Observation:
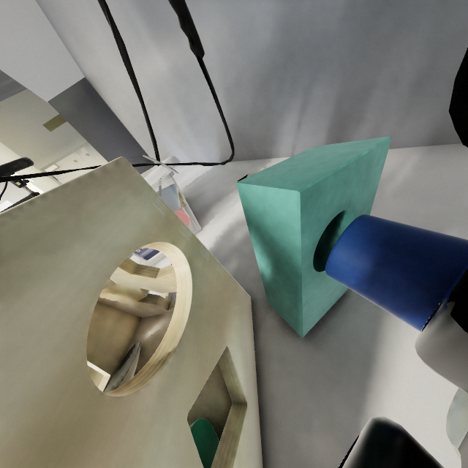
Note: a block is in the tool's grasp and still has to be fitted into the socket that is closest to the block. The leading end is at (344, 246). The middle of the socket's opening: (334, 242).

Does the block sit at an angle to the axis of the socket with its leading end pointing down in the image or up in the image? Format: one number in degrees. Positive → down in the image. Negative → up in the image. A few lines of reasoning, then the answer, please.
Leading end at (344, 246)
20 mm back along its center line: (412, 274)
If it were straight, that would be at (414, 272)
The difference has a component of 3.1 px down in the image
At about 3.19 px/mm, that's 3.1 / 3.19 = 1.0 mm
Its tail end leans asin(1.0 / 20) = 3° that way, so its leading end points up in the image
Answer: -3

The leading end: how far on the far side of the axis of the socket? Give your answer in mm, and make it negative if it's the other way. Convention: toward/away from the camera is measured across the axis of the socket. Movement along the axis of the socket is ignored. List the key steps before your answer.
Leading end at (344, 246), socket at (334, 242)
Gap along the axis ≈ 3.9 mm
Pushed straight in, it lands at (335, 242)
Its miss has a component of 0.3 px away from the camera
Scale that way ≈ 0.85 px/mm
Offset = 0.3 / 0.85 = 0.4 mm
Answer: 0.4

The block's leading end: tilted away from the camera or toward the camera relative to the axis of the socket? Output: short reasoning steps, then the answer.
If it were straight, the block would be seen about 74° from end-on
It's seen about 78° from end-on
Its tail end leans 78 - 74 = 4° away from the camera, so its leading end points toward the camera
Answer: Toward

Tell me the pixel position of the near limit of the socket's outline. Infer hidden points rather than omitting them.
(320, 237)

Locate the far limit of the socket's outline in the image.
(345, 246)

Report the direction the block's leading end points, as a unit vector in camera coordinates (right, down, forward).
[-0.54, -0.41, 0.73]

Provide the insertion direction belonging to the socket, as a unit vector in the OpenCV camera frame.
[-0.51, -0.36, 0.78]

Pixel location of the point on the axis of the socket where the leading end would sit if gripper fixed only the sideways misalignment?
(344, 246)
